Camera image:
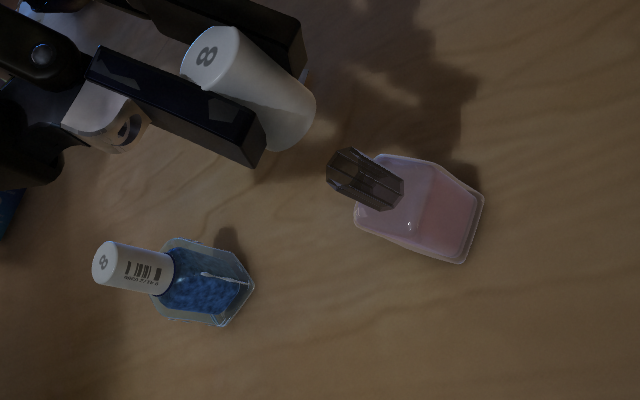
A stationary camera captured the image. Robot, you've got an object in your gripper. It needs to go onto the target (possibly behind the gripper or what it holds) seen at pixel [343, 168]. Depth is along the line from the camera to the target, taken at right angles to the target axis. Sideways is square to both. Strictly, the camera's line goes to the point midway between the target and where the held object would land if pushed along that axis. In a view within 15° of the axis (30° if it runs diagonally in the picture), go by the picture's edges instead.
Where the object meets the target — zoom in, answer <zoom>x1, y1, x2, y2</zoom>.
<zoom>90, 0, 440, 350</zoom>
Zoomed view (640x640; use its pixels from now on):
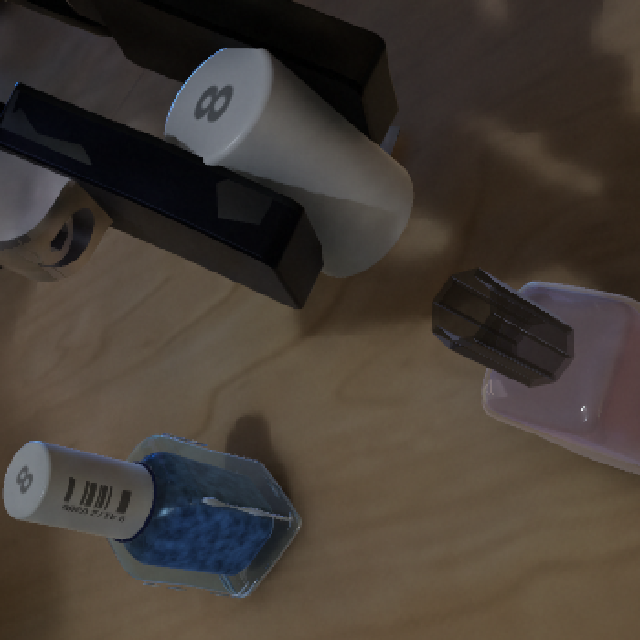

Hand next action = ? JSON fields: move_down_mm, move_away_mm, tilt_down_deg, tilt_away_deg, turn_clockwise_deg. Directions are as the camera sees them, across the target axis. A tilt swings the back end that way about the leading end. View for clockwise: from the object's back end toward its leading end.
{"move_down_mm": 4.1, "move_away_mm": 2.1, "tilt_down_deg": 6, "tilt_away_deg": -1, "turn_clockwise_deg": 0}

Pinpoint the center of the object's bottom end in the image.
[360, 218]

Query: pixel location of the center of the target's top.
[463, 308]

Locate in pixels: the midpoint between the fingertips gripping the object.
[338, 177]

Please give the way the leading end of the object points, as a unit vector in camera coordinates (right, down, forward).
[0.57, 0.38, 0.73]

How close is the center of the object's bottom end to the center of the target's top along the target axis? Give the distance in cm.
2.96 cm

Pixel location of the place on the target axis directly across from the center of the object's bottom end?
[336, 239]

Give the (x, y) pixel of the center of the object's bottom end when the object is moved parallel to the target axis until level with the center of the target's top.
[485, 290]

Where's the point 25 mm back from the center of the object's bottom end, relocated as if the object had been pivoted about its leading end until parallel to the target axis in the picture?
[219, 136]
